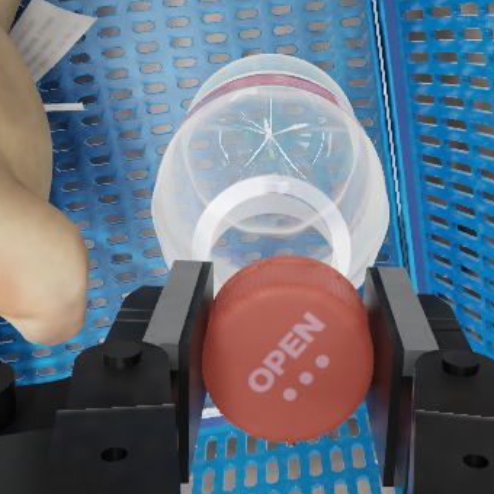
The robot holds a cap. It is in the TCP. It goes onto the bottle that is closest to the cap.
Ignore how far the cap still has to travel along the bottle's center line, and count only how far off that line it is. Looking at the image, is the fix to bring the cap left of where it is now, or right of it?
The fix is to bring it left.
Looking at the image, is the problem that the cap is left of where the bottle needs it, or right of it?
It's right of it.
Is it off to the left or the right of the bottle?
right
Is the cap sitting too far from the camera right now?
Yes
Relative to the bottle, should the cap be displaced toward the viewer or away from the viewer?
Toward the viewer
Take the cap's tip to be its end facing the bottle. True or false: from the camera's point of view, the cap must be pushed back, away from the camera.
False
